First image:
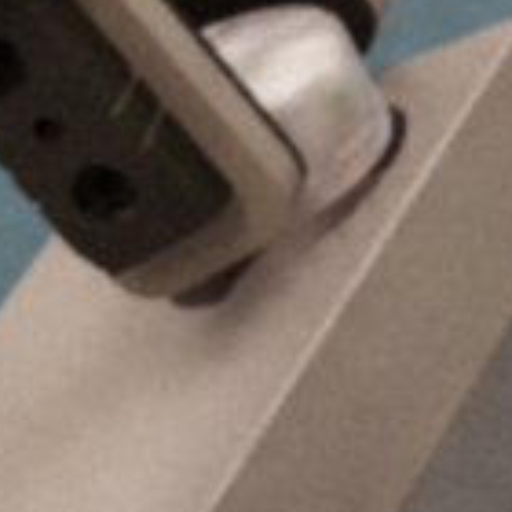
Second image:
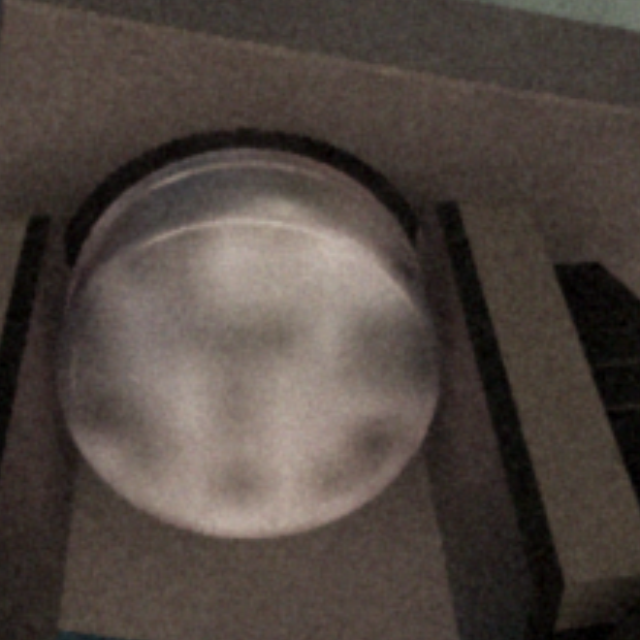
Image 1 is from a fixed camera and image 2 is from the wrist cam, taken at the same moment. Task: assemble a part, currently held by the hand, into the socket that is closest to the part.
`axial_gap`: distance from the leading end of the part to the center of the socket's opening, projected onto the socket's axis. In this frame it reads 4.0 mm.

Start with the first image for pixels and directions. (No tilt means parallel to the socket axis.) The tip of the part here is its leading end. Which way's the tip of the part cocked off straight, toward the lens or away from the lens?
Away
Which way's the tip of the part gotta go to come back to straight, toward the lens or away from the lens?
Toward
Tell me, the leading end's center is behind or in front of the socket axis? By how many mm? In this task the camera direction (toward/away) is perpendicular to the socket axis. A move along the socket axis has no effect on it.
0.4 mm in front
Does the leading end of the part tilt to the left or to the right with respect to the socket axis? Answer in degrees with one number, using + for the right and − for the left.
-12
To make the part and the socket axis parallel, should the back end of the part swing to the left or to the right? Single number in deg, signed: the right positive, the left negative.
-12
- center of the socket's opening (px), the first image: (285, 205)
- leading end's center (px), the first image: (264, 174)
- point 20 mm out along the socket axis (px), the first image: (165, 57)
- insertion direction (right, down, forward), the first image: [0.62, 0.73, 0.29]
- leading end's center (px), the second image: (247, 316)
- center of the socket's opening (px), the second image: (243, 290)
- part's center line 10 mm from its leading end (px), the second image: (248, 374)
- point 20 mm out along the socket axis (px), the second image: (252, 465)
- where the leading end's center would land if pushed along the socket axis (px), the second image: (245, 285)
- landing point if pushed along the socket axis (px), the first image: (288, 204)
